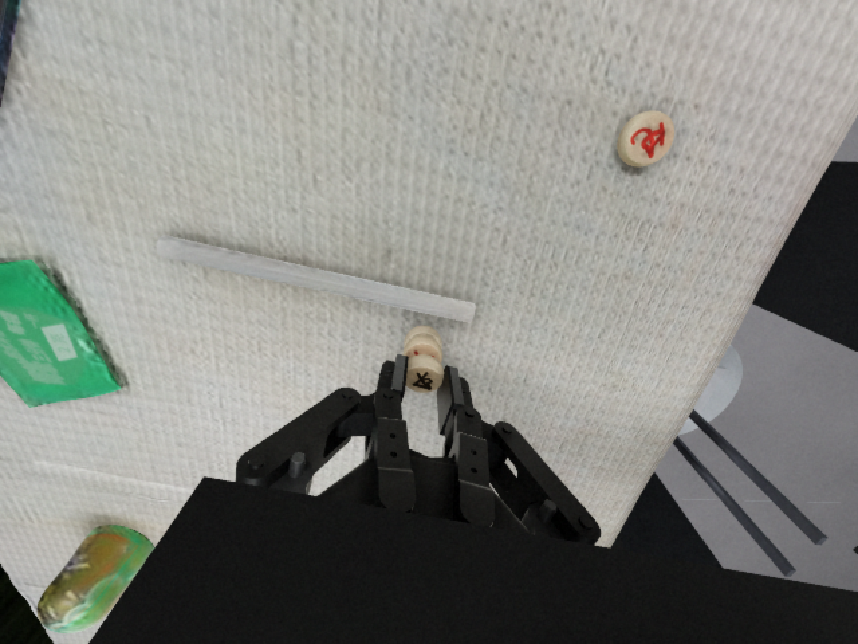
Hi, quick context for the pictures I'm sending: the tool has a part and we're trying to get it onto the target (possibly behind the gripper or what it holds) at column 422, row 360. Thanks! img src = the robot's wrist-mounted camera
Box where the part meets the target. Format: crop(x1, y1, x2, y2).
crop(360, 300, 500, 440)
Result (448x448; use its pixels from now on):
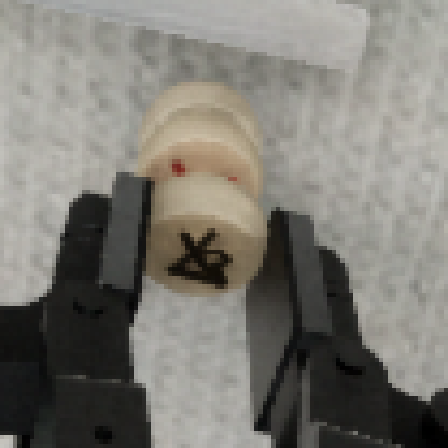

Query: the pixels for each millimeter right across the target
5.2

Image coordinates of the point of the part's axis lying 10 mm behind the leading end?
[198, 253]

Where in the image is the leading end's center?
[202, 213]

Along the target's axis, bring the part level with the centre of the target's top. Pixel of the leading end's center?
[202, 204]

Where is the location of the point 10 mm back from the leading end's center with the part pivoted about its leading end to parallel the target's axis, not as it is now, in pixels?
[201, 244]

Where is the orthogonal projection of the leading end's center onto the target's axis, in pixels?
[198, 200]

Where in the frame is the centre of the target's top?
[198, 191]

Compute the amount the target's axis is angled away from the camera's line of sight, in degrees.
32.1

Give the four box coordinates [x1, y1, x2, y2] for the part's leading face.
[141, 168, 264, 255]

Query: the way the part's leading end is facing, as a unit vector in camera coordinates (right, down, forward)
[0.06, -0.62, 0.78]

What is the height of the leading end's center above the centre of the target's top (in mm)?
3.2

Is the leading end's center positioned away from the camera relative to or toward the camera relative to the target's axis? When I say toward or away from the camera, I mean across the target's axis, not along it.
away

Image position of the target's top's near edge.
[200, 138]

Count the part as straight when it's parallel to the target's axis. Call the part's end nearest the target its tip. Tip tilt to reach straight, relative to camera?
13.1° away from the camera.

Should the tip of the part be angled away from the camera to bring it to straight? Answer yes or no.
yes
